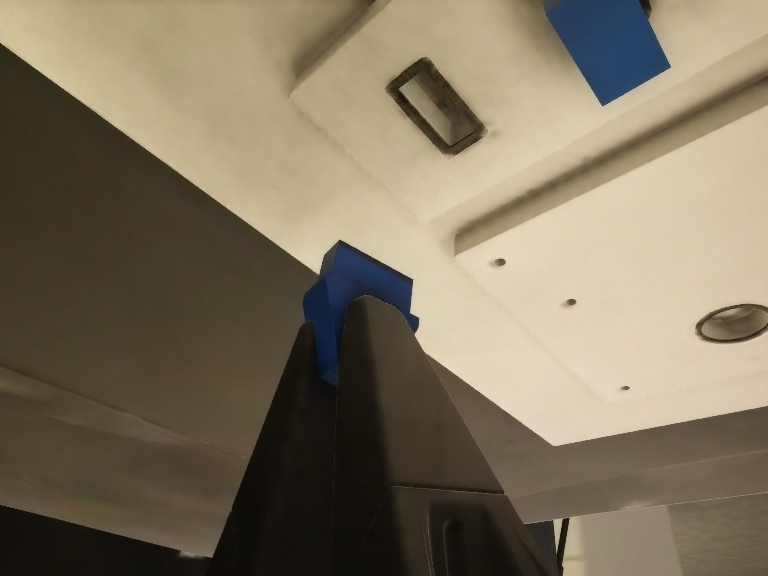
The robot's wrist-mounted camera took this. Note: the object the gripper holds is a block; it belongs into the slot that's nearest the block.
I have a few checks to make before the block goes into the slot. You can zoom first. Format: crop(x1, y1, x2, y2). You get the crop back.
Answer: crop(230, 40, 560, 370)
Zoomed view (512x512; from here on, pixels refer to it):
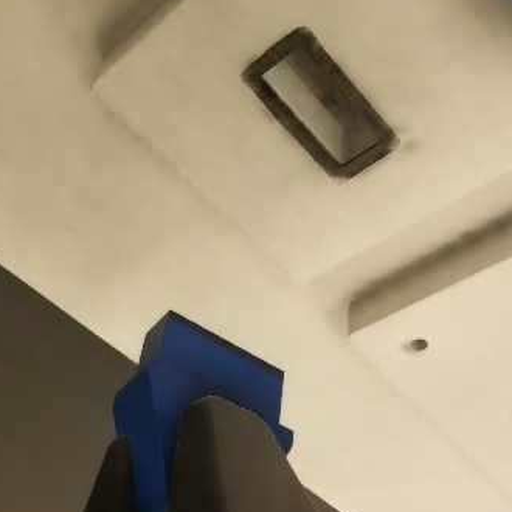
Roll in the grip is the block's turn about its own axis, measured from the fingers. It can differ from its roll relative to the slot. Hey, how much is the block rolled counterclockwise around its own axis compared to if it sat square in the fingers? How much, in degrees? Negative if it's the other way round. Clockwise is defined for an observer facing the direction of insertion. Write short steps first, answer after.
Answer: Across its leading end, its midline runs from [157, 321] to [270, 382]
Square in the fingers, that would run from [167, 314] to [260, 388]
So it's rolled about 13° counterclockwise
So: 13
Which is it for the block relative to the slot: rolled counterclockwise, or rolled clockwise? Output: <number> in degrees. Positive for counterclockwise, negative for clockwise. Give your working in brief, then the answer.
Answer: Across its leading end, its midline runs from [157, 321] to [270, 382]
Matched to the slot, that would run from [166, 314] to [261, 388]
So it's rolled about 12° counterclockwise
So: 12
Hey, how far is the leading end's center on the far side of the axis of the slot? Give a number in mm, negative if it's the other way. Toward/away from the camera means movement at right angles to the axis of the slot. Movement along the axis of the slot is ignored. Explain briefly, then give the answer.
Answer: Leading end at [216, 353], slot at [322, 110]
Gap along the axis ≈ 35.1 mm
Pushed straight in, it lands at [244, 191]
Its miss has a component of 89.2 px away from the camera
Scale that way ≈ 5.57 px/mm
Offset = 89.2 / 5.57 = 16.0 mm
So: 16.0
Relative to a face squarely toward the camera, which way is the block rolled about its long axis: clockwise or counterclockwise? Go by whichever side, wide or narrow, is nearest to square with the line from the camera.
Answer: clockwise
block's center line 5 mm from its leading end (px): [211, 382]
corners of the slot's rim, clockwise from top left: [259, 77], [300, 45], [381, 142], [341, 168]
